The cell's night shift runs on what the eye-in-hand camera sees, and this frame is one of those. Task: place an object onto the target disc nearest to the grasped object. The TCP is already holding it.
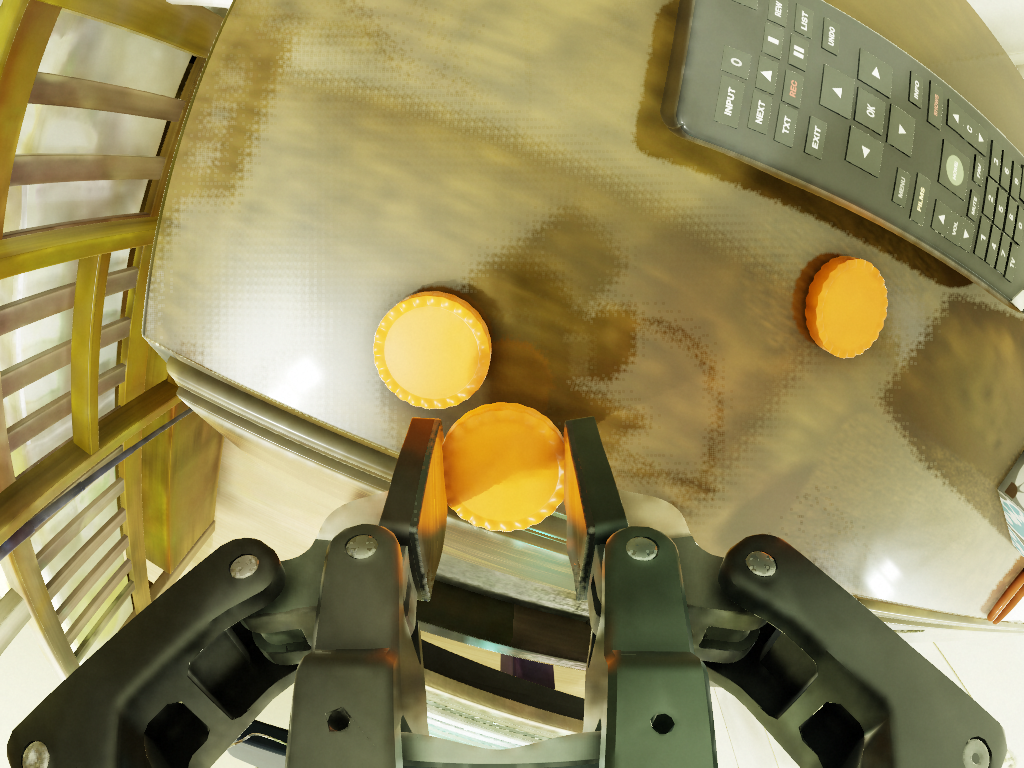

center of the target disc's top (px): (430, 355)
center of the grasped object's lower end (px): (504, 463)
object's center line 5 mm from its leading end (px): (503, 471)
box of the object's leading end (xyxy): [440, 401, 568, 518]
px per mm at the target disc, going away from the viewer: 3.6
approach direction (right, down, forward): [0.01, -0.37, 0.93]
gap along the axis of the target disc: 16.7 mm
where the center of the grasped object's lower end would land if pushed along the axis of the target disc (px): (505, 432)
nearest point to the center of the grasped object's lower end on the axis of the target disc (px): (417, 377)
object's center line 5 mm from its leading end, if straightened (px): (503, 474)
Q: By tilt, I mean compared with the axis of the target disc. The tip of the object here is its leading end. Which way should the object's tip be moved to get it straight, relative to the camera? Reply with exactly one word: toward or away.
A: toward
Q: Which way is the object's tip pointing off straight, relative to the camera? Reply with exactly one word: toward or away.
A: away
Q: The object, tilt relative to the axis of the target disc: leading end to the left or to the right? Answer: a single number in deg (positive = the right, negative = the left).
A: 2
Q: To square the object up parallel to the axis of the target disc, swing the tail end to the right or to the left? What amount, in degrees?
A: right, 2°
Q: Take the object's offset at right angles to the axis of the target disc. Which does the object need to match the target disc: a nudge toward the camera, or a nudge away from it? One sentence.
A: It needs a nudge toward the camera.
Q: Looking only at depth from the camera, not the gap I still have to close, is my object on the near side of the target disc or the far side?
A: It's on the far side.
